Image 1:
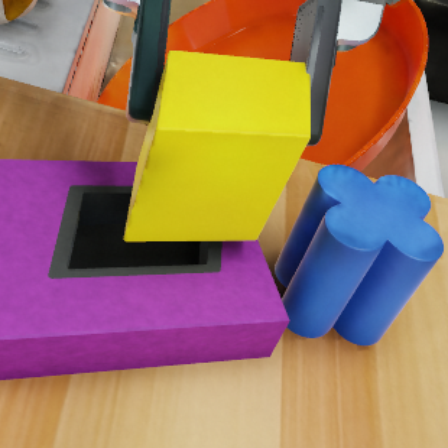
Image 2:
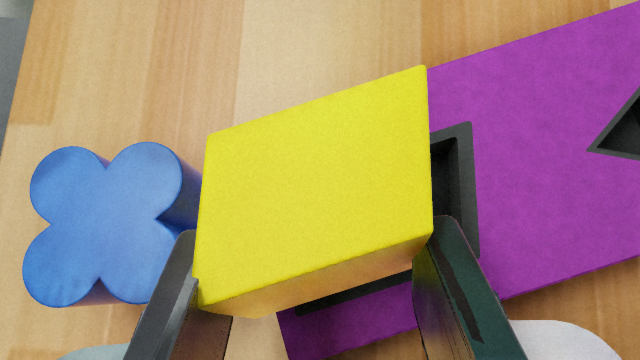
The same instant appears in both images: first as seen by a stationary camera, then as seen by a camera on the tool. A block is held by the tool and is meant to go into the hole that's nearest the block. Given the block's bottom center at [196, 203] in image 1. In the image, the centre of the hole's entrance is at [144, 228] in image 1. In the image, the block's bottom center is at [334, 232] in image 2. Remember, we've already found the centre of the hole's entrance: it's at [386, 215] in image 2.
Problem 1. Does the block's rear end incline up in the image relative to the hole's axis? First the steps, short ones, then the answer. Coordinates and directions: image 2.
Bottom at [334, 232]
30 mm back along its center line: [319, 199]
If it were straight, that would be at [326, 209]
The difference has a component of 10.6 px up in the image
At about 5.46 px/mm, that's 10.6 / 5.46 = 1.9 mm
Its rear end leans asin(1.9 / 30) = 4° that way, so its bottom points down in the image
Answer: yes
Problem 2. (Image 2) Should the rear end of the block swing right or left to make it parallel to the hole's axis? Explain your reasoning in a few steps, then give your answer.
Bottom at [334, 232]
30 mm back along its center line: [319, 199]
If it were straight, that would be at [326, 209]
The difference has a component of 6.0 px left
At about 5.54 px/mm, that's 6.0 / 5.54 = 1.1 mm
Its rear end leans asin(1.1 / 30) = 2° that way, so its bottom points right
Answer: right
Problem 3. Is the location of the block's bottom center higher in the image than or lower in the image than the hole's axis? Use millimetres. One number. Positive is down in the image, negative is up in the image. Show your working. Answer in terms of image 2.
Bottom at [334, 232], hole at [386, 215]
Gap along the axis ≈ 8.4 mm
Pushed straight in, it lands at [336, 236]
Its miss has a component of 20.6 px down in the image
Scale that way ≈ 3.84 px/mm
Offset = 20.6 / 3.84 = 5.4 mm
Answer: 5.4
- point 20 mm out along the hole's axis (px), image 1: [158, 175]
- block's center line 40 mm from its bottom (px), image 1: [240, 93]
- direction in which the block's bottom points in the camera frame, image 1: [-0.29, 0.52, 0.80]
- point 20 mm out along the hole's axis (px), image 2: [391, 199]
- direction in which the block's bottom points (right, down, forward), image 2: [0.12, 0.30, 0.95]
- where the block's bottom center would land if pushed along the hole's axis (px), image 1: [189, 224]
